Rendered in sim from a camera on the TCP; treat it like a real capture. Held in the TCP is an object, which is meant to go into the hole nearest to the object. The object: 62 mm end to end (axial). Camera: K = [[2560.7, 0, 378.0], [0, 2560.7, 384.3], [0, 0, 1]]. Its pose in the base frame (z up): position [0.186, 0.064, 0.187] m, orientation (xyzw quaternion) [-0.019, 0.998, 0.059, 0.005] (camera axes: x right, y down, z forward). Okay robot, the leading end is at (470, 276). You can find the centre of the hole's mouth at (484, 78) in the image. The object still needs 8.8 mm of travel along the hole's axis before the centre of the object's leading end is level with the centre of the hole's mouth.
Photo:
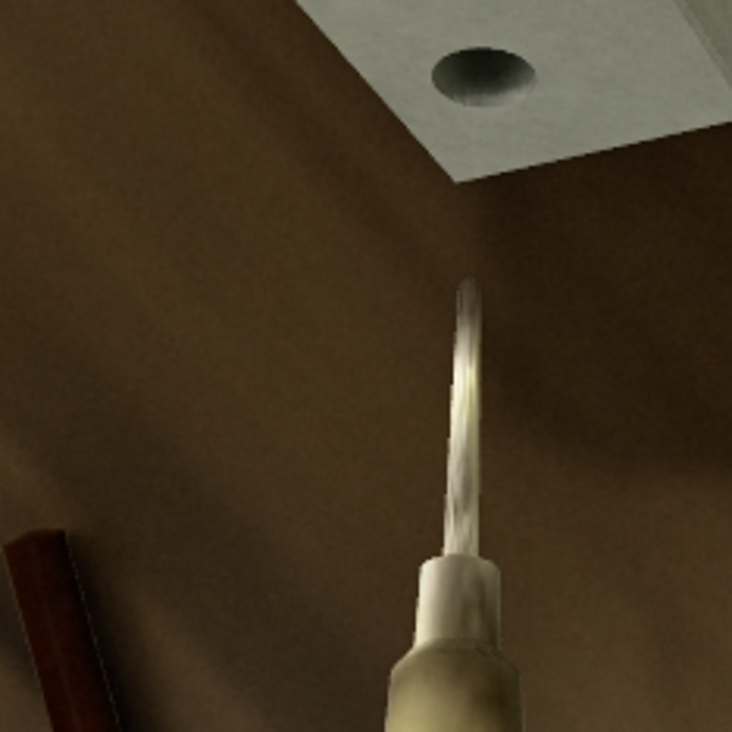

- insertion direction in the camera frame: [0.04, -0.89, 0.45]
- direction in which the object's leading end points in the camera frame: [0.04, -0.90, 0.43]
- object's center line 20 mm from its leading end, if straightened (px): (461, 630)
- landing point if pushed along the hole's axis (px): (473, 134)
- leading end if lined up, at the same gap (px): (480, 223)
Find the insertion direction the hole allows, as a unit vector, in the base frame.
[0.00, -0.83, -0.55]
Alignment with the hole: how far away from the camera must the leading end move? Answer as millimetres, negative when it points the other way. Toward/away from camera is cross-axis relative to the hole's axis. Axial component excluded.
-5.5
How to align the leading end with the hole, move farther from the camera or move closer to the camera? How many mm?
closer, 5.5 mm
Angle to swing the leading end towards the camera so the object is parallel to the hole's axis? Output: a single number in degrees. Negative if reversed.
-1
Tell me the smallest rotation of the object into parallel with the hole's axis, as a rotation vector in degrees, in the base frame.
[1, 0, 0]
